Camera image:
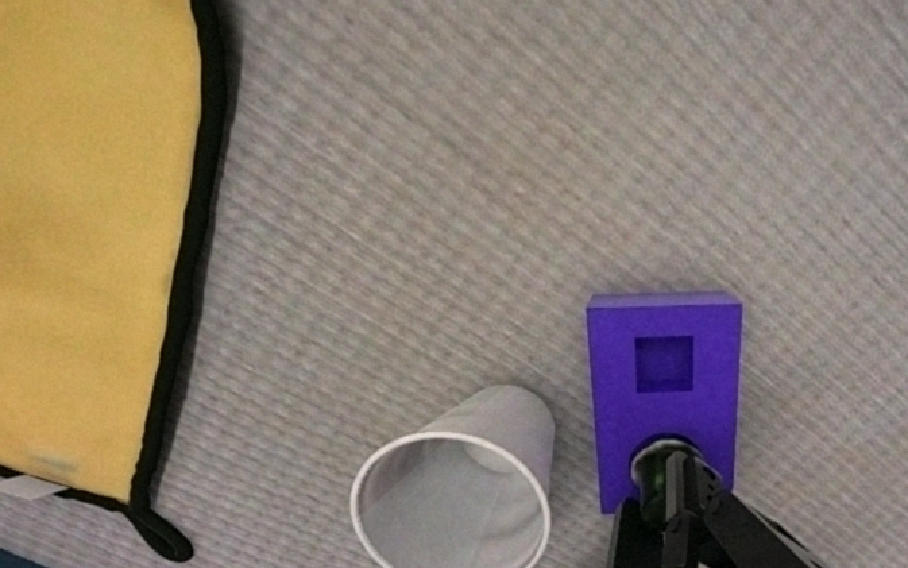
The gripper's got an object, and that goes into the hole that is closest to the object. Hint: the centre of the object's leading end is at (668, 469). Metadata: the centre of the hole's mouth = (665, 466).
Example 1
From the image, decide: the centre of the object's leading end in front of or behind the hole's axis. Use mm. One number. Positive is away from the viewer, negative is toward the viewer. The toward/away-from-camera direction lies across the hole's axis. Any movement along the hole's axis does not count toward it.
-6
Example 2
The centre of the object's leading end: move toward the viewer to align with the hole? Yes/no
no
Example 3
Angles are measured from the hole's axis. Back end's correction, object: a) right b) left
a
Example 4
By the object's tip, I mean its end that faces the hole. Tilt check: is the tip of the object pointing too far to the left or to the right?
right
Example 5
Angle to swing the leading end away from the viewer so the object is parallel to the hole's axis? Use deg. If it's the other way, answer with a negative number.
+9.7
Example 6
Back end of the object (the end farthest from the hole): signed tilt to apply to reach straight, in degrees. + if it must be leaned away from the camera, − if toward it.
-9.7°
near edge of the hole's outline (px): (660, 432)
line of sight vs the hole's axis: 30.5°
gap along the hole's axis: 13 mm
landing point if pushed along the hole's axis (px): (666, 455)
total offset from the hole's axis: 6 mm
